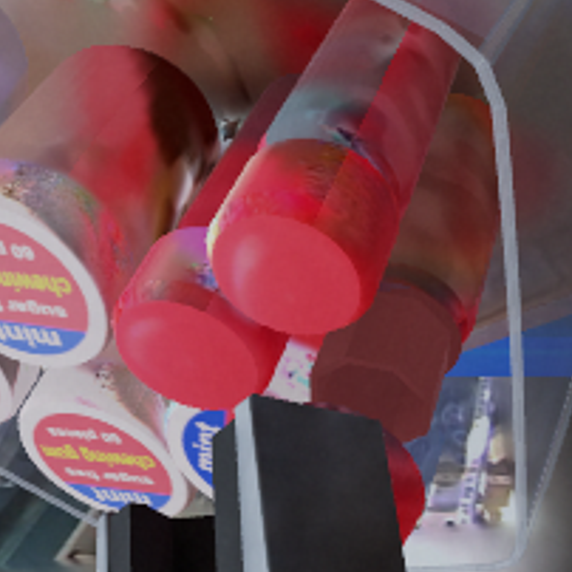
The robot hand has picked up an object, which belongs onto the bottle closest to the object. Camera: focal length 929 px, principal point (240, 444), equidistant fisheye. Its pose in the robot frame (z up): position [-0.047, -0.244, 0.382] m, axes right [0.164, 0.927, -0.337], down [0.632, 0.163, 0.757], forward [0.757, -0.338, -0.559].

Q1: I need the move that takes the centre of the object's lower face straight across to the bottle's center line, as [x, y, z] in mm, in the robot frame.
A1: [2.3, -0.4, 0.0]
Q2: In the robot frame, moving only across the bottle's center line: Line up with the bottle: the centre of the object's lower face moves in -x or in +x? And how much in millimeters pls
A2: +x, 2.3 mm
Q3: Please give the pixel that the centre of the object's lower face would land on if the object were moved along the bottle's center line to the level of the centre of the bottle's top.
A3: (370, 396)
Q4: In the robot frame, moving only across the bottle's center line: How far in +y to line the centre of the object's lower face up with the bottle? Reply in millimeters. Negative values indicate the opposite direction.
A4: -0.4
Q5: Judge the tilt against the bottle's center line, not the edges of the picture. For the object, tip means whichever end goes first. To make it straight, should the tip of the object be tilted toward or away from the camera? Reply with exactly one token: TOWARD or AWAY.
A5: TOWARD
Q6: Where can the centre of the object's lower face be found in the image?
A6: (344, 472)
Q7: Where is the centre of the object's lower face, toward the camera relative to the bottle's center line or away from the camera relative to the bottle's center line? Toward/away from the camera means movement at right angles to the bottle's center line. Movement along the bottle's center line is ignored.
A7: Toward
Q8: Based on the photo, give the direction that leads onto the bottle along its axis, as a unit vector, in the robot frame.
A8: [0.00, 0.00, -1.00]
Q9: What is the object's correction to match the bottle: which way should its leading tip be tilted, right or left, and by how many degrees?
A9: Left, 11 degrees
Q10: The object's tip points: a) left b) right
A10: b
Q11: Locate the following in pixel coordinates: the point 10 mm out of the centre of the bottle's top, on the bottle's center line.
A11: (354, 447)
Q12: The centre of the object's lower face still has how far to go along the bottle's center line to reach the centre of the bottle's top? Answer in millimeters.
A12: 17.1 mm
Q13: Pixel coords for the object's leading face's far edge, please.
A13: (324, 522)
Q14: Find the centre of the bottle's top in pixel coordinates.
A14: (369, 404)
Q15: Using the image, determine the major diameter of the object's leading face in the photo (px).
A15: 175 px
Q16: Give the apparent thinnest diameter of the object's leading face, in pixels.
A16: 114 px
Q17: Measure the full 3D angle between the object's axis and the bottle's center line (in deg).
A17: 13 deg
